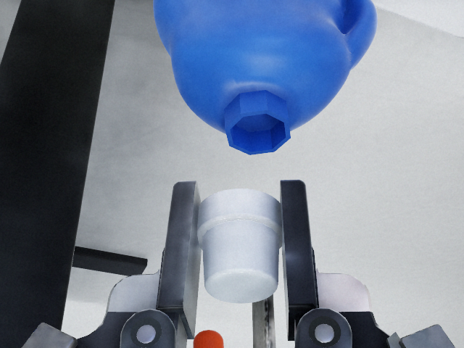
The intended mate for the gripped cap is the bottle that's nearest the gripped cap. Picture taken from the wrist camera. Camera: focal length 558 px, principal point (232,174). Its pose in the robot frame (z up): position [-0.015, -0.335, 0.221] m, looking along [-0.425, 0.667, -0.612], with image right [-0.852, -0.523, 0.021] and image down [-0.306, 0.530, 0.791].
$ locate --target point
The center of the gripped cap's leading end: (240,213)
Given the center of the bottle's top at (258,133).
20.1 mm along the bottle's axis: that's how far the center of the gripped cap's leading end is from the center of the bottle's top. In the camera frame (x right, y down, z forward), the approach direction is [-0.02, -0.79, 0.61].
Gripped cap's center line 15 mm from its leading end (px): (241,259)
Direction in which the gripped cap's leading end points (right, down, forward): [-0.01, -0.79, 0.62]
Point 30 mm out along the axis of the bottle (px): (263,220)
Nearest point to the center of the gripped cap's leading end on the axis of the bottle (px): (261,189)
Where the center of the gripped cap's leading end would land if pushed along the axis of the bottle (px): (238,158)
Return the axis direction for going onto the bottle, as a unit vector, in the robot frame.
[0.00, 0.00, -1.00]
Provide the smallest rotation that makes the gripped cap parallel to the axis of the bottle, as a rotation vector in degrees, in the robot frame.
[0, -1, 0]
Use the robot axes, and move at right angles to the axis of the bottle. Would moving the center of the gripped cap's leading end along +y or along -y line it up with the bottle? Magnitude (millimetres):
13 mm -y
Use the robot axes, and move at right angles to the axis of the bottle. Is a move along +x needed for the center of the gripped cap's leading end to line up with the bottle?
Yes
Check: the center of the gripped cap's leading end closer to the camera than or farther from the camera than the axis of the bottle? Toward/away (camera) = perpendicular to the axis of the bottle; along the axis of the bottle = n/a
Farther
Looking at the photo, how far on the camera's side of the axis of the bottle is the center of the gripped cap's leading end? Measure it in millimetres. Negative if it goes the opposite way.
-11
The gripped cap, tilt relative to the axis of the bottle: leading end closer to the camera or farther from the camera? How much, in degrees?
1 degree farther
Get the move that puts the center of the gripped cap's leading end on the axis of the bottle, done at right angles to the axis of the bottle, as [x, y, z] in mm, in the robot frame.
[1.1, -12.7, 0.0]
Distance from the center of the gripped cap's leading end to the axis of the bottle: 13 mm
